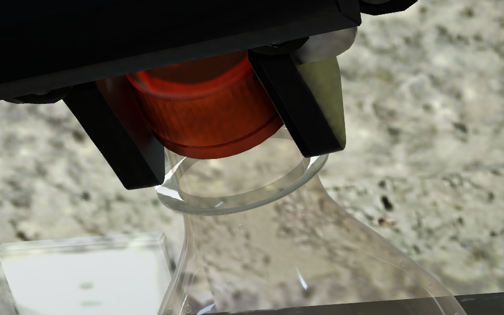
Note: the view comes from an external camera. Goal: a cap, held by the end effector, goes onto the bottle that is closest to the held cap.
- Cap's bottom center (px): [224, 94]
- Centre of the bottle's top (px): [240, 161]
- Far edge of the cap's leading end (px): [204, 40]
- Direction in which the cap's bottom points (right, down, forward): [0.28, 0.61, 0.74]
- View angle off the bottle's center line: 64 degrees
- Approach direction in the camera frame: [0.25, 0.86, 0.43]
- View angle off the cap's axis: 44 degrees
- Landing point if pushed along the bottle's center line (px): [243, 159]
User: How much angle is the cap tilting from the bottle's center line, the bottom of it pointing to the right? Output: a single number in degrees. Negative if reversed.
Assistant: 6
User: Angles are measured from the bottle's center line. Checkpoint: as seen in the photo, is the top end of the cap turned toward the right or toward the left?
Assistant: left
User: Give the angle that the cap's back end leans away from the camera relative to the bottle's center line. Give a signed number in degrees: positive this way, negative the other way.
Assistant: -22
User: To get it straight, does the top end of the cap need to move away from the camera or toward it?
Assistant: Away
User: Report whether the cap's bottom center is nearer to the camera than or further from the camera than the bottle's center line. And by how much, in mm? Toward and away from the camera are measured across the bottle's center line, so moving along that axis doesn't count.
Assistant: 0 mm
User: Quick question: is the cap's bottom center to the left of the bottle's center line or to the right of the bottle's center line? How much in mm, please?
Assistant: Right, 1 mm
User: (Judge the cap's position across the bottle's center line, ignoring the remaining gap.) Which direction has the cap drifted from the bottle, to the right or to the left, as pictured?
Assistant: It has drifted to the right.
